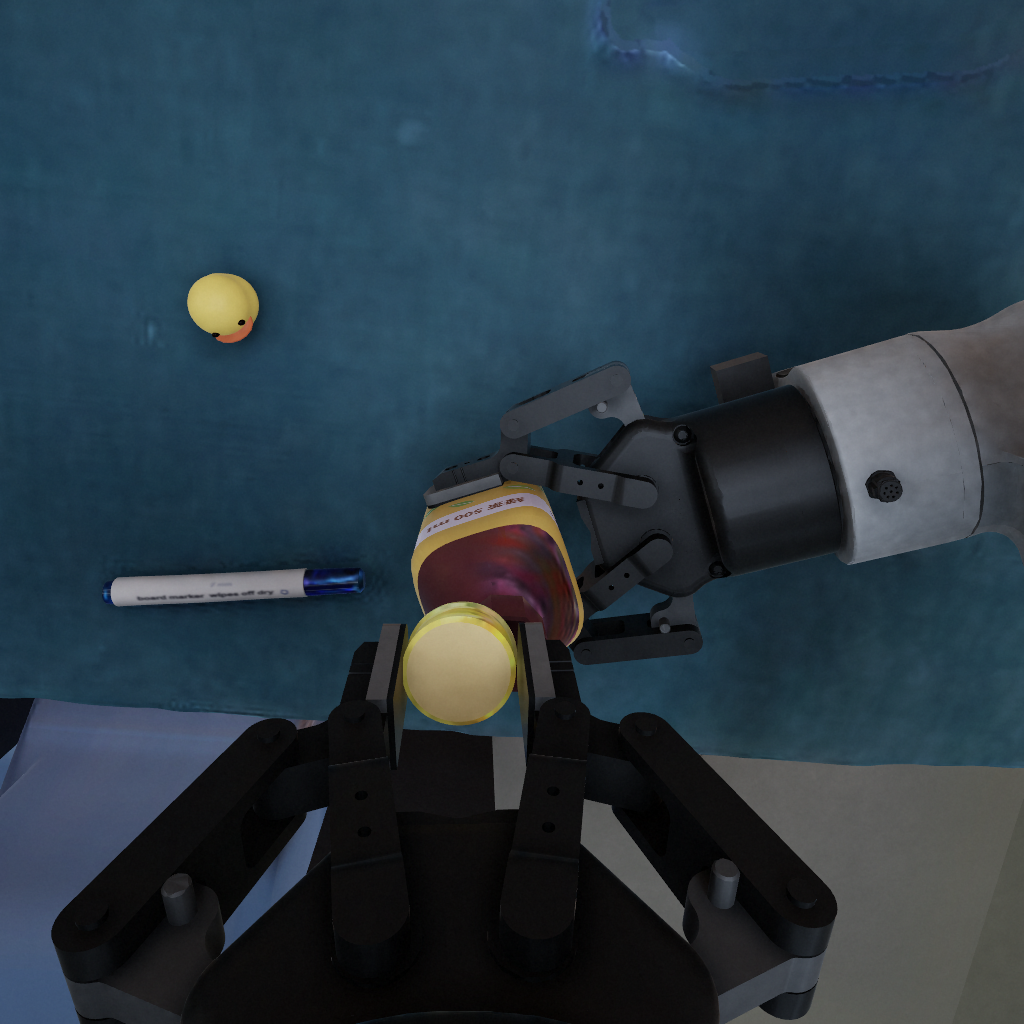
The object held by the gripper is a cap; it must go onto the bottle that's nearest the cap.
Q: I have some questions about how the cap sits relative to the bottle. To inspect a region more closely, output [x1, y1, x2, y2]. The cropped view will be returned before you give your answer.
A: [290, 480, 620, 810]
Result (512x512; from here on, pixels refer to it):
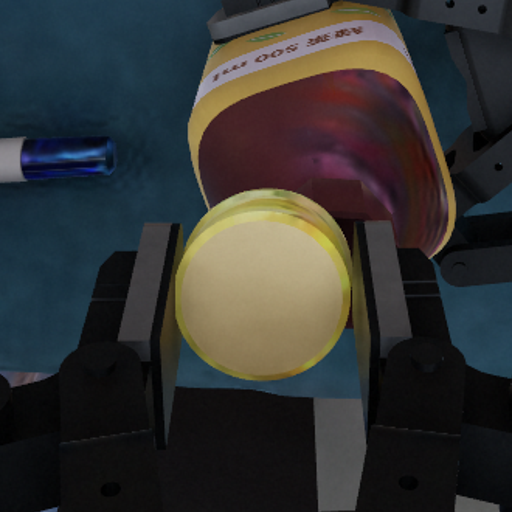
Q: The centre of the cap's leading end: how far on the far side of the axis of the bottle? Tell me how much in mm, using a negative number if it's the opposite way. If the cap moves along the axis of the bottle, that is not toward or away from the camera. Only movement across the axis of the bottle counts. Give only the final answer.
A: -4.7
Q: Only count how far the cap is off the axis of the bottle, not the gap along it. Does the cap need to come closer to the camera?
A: No.
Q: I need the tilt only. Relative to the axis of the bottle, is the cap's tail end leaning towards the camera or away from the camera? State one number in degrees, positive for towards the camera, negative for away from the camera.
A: 12.3
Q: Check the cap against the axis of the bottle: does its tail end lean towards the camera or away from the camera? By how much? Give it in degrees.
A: 12.3° towards
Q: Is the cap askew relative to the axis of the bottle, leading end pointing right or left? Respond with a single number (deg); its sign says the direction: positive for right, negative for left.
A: -0.3
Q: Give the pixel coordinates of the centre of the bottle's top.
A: (335, 270)
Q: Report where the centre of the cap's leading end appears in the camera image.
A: (267, 270)
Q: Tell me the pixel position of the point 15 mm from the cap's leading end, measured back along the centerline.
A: (265, 288)
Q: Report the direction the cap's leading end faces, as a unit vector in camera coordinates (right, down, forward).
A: [-0.05, -0.02, 1.00]
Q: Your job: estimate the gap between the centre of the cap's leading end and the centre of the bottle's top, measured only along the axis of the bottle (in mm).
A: 9.2
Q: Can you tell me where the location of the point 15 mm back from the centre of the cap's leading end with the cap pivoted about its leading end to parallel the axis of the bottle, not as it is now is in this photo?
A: (265, 305)
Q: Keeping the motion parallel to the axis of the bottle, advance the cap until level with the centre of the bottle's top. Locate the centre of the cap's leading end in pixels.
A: (268, 251)
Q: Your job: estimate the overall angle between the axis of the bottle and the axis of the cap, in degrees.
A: 12.3
